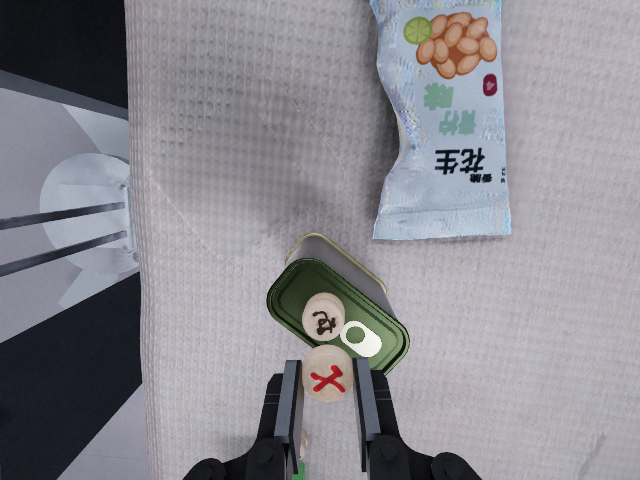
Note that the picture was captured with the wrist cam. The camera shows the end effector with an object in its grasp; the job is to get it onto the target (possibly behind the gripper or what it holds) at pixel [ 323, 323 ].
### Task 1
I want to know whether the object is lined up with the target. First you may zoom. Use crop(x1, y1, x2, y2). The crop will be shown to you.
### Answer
crop(260, 300, 390, 430)
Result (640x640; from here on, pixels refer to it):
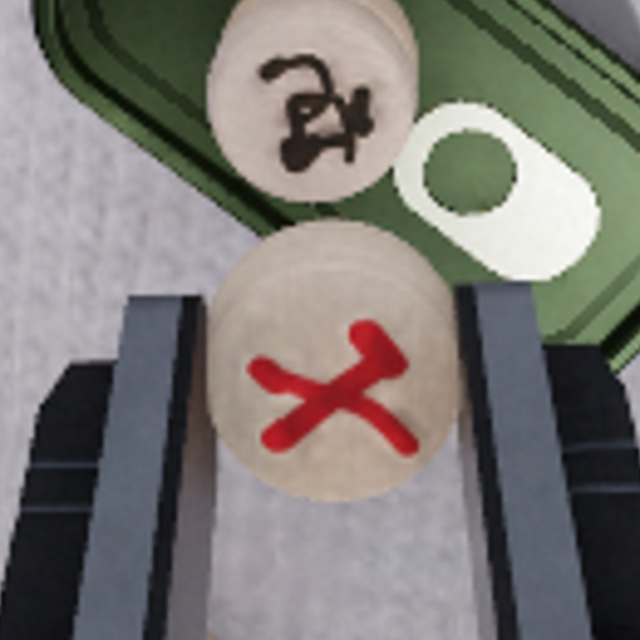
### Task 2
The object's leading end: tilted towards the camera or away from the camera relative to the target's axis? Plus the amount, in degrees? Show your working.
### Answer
If it were straight, the object would be seen about 33° from end-on
It's seen about 29° from end-on
Its rear end leans 33 - 29 = 4° towards the camera, so its leading end points away from the camera
=> Away, 4°
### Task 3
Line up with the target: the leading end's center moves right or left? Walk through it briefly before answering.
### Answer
Leading end at (333, 330), target at (310, 114)
Gap along the axis ≈ 33.9 mm
Pushed straight on, it lands at (335, 161)
Its miss has a component of 25.5 px right
Scale that way ≈ 8.61 px/mm
Offset = 25.5 / 8.61 = 3.0 mm
=> Left
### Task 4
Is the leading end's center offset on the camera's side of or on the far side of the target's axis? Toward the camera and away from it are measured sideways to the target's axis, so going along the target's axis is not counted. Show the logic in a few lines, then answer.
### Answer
Leading end at (333, 330), target at (310, 114)
Gap along the axis ≈ 33.9 mm
Pushed straight on, it lands at (335, 161)
Its miss has a component of 46.2 px away from the camera
Scale that way ≈ 7.96 px/mm
Offset = 46.2 / 7.96 = 5.8 mm
=> Far side
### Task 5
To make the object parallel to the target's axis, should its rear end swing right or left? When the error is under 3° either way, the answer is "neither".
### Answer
neither
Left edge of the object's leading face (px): (210, 326)
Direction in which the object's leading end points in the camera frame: [0.03, -0.13, 0.99]
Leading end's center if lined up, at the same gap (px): (304, 274)
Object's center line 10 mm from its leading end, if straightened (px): (332, 394)
